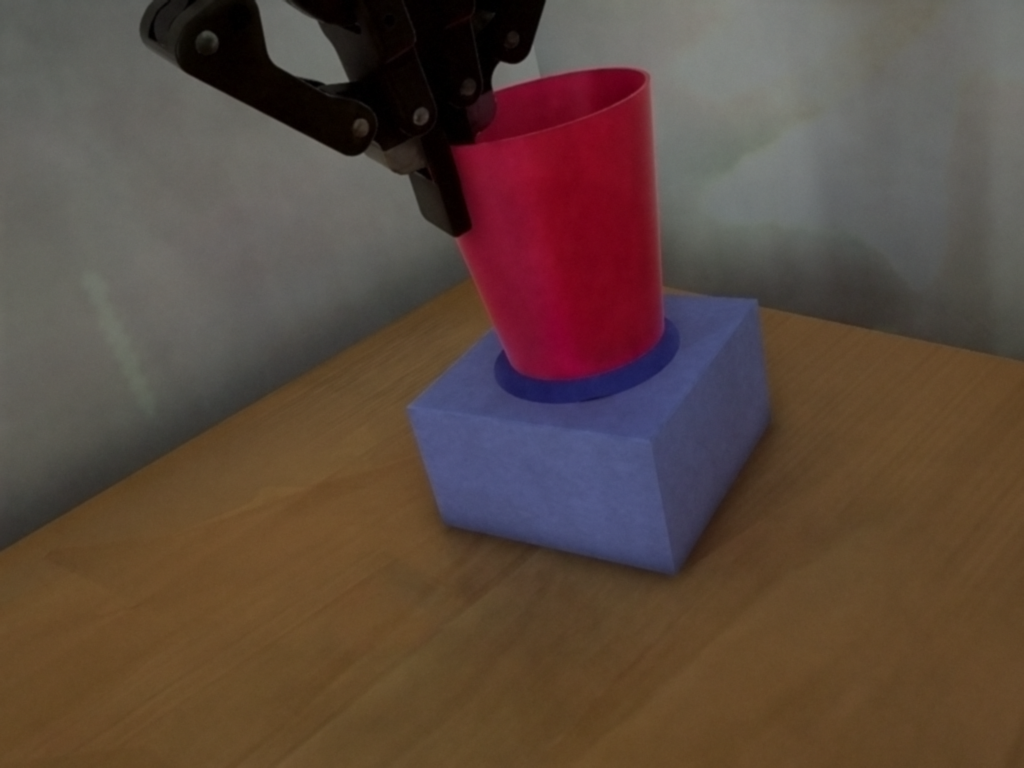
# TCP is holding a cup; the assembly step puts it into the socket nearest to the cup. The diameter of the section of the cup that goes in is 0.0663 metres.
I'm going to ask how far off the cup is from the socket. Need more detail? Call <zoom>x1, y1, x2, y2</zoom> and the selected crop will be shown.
<zoom>330, 40, 760, 470</zoom>
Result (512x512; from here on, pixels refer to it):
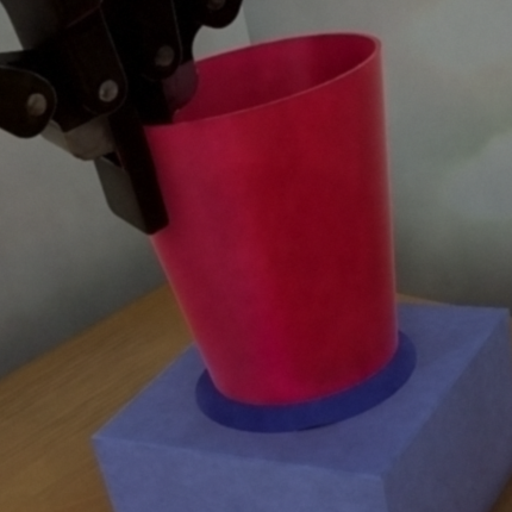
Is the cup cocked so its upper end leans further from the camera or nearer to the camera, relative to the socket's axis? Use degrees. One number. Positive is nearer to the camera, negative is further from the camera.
-2
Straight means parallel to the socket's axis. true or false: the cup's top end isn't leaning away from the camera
false
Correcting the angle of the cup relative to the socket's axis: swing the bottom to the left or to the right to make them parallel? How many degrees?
Left, 1 degree
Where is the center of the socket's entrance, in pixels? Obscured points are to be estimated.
[304, 371]
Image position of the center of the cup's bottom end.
[304, 357]
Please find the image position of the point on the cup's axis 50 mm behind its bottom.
[266, 200]
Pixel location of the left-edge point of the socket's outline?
[194, 394]
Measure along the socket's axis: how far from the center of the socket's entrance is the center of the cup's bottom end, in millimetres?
4 mm
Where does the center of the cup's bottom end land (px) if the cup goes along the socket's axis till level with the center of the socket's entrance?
[307, 369]
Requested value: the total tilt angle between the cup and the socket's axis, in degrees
3 degrees
